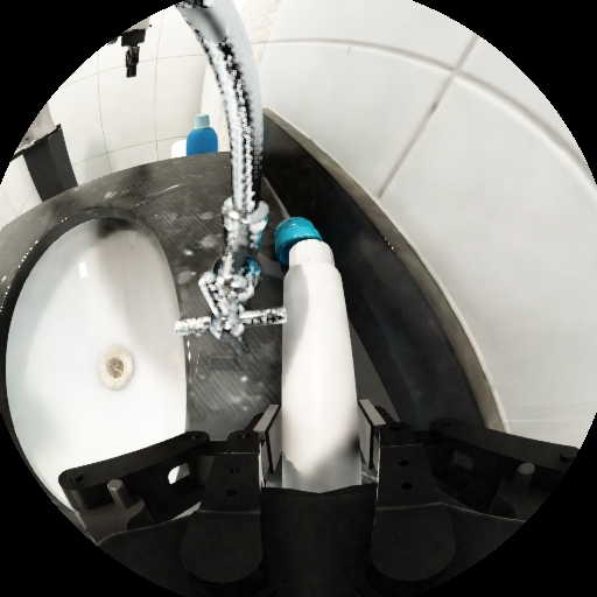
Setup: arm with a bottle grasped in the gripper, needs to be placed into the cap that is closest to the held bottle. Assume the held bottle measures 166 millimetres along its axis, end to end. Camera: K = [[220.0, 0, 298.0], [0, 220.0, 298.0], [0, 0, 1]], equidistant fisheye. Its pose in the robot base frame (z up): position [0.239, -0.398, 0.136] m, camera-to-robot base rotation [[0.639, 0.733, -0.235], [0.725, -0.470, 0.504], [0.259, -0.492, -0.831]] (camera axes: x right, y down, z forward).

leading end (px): [310, 255]
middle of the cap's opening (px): [301, 252]
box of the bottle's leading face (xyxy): [289, 239, 332, 269]
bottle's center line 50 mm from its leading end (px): [314, 312]
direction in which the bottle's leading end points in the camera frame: [-0.02, -0.84, 0.55]
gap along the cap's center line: 7.5 mm
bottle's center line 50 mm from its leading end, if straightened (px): [330, 313]

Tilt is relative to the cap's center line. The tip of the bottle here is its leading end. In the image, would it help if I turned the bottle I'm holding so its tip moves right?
No

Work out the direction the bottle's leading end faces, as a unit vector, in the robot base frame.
[-0.75, 0.66, -0.05]

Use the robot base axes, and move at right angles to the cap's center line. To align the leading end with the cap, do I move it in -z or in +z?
-z

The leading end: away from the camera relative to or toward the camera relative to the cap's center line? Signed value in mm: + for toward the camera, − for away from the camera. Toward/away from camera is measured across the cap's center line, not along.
+2.9

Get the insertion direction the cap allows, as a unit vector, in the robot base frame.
[-0.89, 0.45, 0.00]

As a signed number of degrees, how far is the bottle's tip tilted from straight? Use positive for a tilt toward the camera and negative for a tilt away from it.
-9°
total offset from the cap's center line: 7.1 mm
